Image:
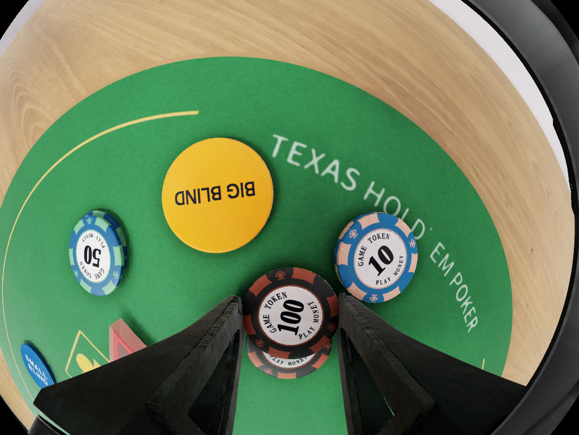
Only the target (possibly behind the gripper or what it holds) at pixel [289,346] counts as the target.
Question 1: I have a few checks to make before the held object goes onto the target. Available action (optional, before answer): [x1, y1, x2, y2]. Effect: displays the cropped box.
[190, 150, 470, 430]
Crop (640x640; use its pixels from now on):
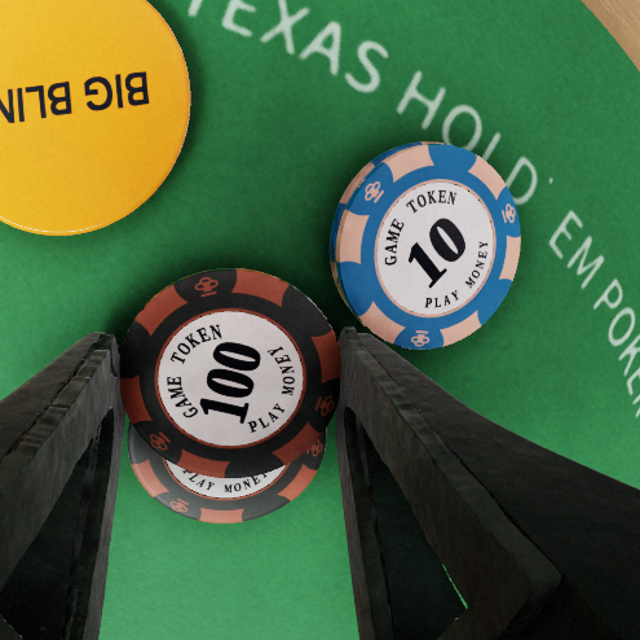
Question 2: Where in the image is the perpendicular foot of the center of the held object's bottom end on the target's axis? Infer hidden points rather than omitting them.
(230, 457)
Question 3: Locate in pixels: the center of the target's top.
(228, 448)
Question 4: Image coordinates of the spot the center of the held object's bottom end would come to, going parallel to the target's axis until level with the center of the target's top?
(228, 368)
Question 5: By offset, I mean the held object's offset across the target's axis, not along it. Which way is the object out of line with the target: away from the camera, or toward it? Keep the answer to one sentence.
It is out of line toward the camera.
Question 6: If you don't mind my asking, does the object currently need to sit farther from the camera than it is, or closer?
farther
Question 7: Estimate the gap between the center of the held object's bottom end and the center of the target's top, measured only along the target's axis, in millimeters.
4 mm
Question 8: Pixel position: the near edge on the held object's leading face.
(213, 268)
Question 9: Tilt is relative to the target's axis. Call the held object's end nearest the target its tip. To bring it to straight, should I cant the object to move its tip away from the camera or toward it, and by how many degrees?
Tip toward the camera, 6°
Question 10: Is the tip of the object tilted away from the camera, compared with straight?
Yes
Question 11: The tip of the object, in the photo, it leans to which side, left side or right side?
right
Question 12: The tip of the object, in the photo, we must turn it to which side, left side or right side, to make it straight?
left
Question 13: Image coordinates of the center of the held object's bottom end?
(230, 375)
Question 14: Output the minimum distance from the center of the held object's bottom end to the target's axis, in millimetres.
18 mm
